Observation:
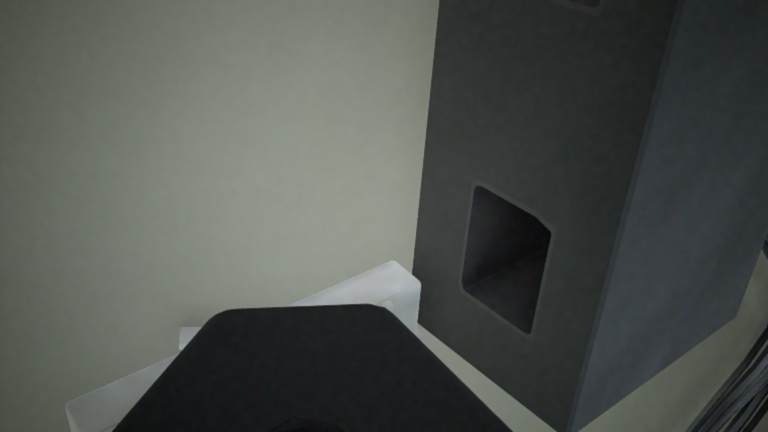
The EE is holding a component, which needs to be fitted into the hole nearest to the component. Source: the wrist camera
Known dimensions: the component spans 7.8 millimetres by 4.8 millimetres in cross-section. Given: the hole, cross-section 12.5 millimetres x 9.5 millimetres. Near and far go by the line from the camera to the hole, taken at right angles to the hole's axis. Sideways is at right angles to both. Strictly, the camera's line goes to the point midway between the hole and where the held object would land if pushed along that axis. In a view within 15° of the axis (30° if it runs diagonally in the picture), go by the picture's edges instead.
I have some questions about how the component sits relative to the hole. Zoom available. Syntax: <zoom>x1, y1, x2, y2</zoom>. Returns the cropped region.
<zoom>310, 140, 580, 410</zoom>
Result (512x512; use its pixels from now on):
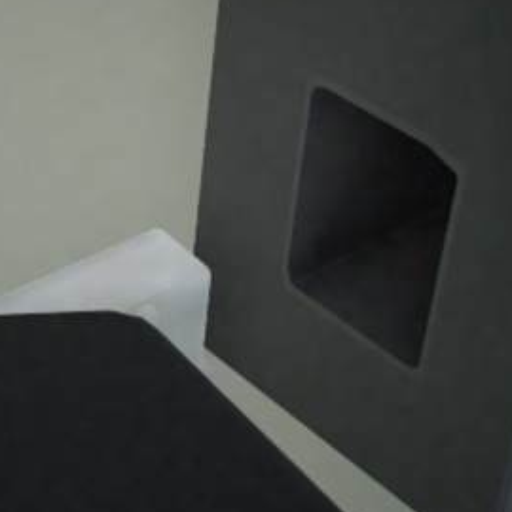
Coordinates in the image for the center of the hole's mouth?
[365, 227]
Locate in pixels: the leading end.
[192, 307]
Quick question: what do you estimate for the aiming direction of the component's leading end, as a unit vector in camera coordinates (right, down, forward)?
[0.79, -0.31, 0.53]
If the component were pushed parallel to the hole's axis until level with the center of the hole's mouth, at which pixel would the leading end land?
[320, 245]
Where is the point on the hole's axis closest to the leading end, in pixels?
[235, 289]
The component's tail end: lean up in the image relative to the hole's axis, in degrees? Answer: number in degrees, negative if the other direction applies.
0
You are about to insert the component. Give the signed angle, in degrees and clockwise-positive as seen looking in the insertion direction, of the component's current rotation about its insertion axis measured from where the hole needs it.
+2°
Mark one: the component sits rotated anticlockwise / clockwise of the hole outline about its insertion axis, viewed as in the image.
clockwise
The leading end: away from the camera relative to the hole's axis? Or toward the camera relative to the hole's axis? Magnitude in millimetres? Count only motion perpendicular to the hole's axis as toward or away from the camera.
Away, 3.8 mm
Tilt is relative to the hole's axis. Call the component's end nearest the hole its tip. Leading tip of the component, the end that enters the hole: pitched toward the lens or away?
Toward the lens
